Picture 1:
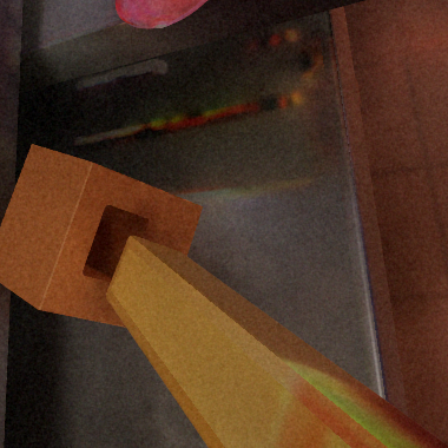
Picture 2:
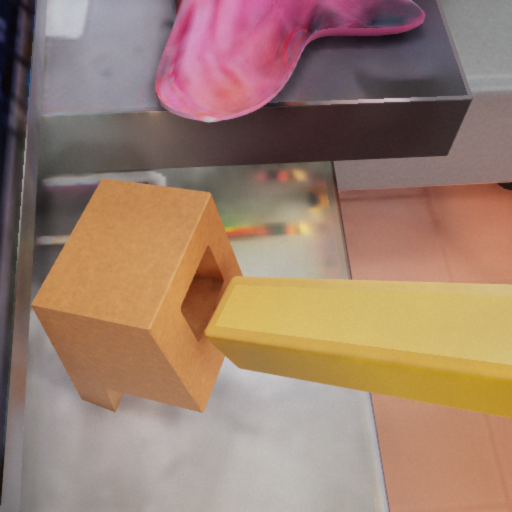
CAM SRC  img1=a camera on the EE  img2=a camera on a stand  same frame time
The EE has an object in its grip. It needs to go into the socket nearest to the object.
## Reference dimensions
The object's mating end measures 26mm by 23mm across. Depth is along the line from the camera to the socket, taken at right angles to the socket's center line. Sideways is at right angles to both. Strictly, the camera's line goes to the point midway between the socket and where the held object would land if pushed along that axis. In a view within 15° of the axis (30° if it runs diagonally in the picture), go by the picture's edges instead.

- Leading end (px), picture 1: (143, 274)
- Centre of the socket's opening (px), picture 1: (117, 246)
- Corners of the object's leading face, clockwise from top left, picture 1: (127, 233), (181, 252), (158, 314), (103, 296)
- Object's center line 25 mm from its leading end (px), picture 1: (167, 298)
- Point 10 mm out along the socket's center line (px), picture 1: (133, 253)
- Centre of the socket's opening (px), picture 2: (203, 294)
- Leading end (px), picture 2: (233, 322)
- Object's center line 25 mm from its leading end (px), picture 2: (290, 328)
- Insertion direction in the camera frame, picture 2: [-0.93, -0.15, 0.34]
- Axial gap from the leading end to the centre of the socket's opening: 12 mm
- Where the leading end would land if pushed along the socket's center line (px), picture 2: (201, 316)
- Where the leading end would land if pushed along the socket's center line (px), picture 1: (122, 263)

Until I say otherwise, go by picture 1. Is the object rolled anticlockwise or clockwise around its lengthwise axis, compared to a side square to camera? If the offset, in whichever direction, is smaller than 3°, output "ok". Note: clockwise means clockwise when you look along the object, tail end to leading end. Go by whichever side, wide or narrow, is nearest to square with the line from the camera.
Anticlockwise

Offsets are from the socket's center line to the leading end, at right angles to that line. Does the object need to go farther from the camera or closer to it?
Closer to the camera, by 6 mm.

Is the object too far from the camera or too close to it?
Too far from the camera, by 6 mm.

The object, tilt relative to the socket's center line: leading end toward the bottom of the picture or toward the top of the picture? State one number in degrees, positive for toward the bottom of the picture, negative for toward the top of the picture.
-8

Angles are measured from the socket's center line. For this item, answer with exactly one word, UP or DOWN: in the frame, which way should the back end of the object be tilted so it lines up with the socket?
UP

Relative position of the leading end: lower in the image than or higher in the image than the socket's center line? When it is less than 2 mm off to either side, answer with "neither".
Lower

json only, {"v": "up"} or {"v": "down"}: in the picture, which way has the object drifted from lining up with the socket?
{"v": "down"}

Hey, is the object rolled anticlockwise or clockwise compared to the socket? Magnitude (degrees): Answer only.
1° anticlockwise

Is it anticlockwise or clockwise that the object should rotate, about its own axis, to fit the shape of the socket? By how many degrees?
1° clockwise

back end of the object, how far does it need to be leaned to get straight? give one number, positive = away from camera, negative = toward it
+21°

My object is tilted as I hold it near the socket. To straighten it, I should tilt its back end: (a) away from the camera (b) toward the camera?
a

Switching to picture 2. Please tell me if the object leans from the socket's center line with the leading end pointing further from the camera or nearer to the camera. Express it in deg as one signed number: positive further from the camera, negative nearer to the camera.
+22
